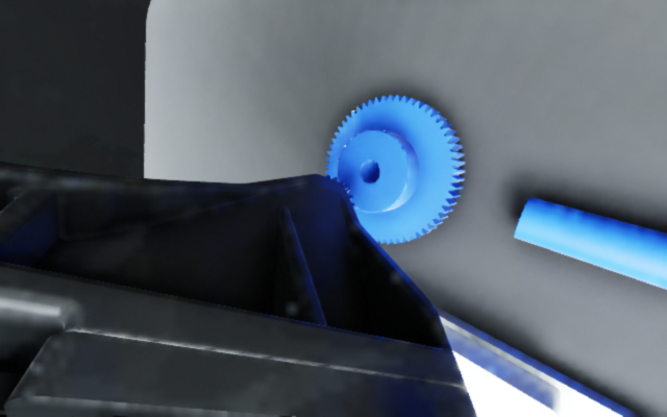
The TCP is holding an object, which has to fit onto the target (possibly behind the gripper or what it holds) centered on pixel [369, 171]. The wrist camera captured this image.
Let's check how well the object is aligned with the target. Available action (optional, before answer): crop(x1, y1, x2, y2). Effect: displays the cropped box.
crop(210, 30, 460, 280)
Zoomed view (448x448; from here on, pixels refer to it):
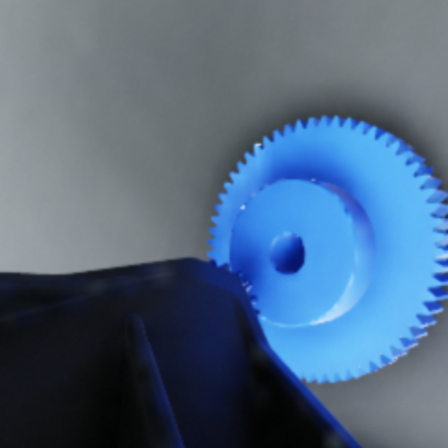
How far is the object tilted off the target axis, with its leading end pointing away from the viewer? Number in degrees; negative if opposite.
7
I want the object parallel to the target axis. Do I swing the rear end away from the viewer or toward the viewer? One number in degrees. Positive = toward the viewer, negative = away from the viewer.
-7
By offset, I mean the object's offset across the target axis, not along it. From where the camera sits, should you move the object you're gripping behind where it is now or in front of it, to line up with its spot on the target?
In front
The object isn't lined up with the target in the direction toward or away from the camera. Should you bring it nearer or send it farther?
Nearer
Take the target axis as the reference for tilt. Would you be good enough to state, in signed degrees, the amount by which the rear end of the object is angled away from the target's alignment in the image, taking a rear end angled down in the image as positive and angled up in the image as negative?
+13°
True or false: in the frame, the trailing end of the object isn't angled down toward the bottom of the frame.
False
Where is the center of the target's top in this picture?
[287, 253]
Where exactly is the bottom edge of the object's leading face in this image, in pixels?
[225, 353]
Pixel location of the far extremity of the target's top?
[227, 259]
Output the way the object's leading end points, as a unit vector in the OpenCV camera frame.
[0.47, -0.32, 0.82]
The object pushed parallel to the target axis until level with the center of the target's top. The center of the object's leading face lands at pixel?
[240, 304]
